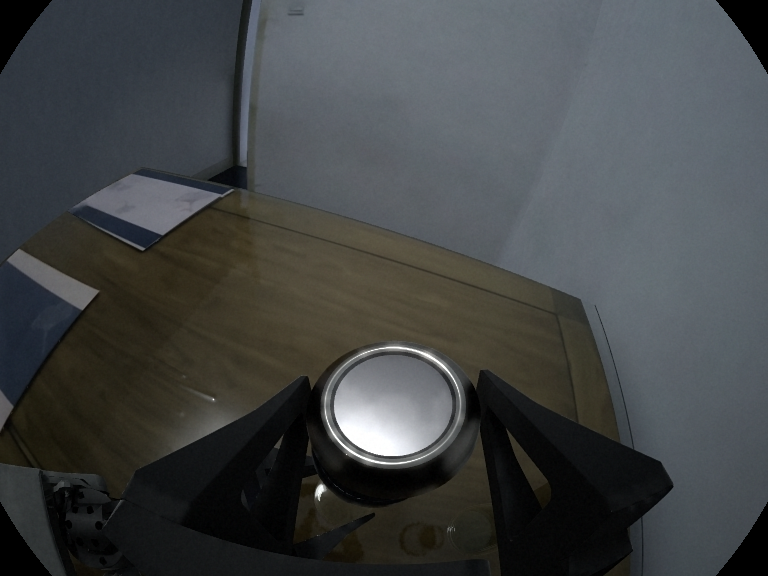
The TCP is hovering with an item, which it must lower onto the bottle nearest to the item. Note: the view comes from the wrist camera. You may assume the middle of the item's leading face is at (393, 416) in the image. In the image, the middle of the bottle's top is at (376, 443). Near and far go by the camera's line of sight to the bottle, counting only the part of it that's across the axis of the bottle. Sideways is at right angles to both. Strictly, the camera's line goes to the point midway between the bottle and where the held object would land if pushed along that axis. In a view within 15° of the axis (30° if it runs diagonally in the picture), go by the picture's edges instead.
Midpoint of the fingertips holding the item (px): (393, 387)
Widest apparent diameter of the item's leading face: 170 px
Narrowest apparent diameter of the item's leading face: 148 px
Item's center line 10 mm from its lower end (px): (393, 403)
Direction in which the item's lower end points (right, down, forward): [0.03, 0.78, 0.63]
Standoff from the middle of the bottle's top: 31.3 mm
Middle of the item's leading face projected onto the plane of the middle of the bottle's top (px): (378, 442)
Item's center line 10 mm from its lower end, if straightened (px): (399, 404)
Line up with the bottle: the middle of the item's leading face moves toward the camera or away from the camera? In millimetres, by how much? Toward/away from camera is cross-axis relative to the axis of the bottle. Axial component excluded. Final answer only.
Toward, 0.3 mm
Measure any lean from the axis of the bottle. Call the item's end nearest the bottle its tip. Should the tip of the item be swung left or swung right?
It should be swung left.
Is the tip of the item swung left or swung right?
It's swung right.
